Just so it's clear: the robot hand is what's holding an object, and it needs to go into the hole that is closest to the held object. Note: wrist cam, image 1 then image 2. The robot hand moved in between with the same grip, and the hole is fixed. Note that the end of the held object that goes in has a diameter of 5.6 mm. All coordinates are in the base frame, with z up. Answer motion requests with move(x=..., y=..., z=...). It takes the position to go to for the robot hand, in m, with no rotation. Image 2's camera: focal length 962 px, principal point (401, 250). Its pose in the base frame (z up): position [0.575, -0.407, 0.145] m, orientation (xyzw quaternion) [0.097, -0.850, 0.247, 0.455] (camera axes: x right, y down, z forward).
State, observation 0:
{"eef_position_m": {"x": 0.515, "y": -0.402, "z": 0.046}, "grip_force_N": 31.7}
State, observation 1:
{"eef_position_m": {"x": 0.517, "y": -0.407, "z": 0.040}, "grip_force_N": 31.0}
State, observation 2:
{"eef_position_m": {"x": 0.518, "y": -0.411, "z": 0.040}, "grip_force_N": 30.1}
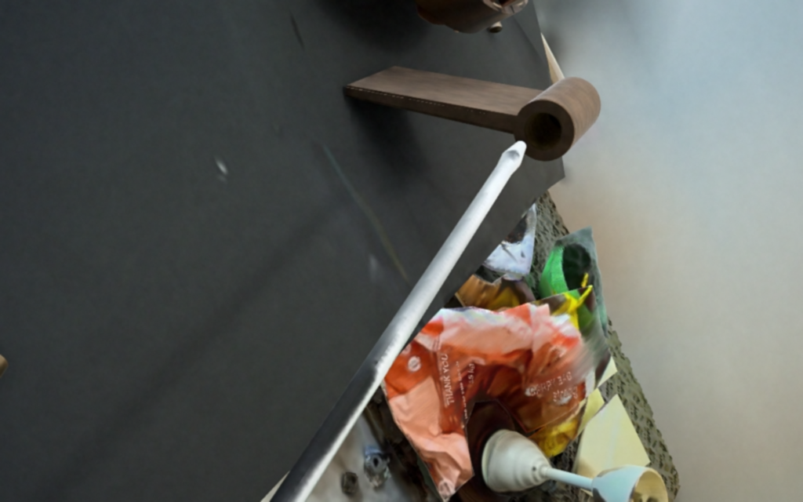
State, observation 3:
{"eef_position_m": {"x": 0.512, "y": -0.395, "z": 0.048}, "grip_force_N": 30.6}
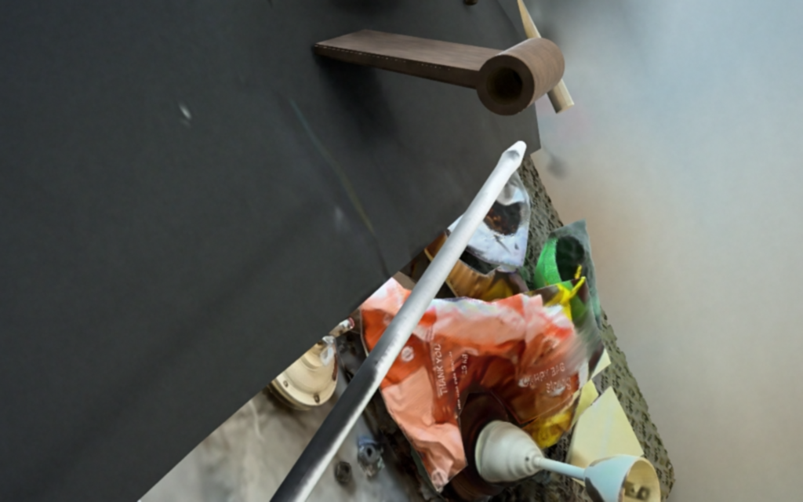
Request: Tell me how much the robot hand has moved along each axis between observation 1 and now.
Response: {"x": -0.005, "y": 0.012, "z": 0.008}
